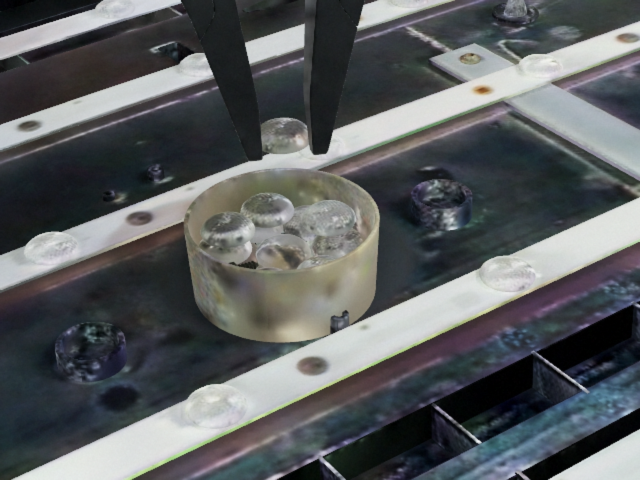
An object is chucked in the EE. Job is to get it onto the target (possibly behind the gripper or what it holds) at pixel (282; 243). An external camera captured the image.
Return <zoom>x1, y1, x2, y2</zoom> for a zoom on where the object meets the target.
<zoom>180, 90, 400, 310</zoom>
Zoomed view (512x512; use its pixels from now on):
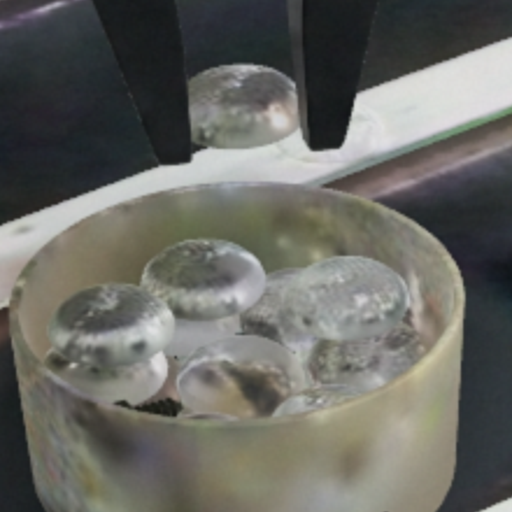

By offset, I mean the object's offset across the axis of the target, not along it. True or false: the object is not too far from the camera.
True

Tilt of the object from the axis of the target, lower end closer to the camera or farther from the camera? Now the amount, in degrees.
0°
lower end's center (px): (239, 116)
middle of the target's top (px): (239, 356)
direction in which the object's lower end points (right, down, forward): [0.04, 0.83, 0.55]
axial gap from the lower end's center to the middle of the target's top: 35.3 mm
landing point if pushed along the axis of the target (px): (251, 371)
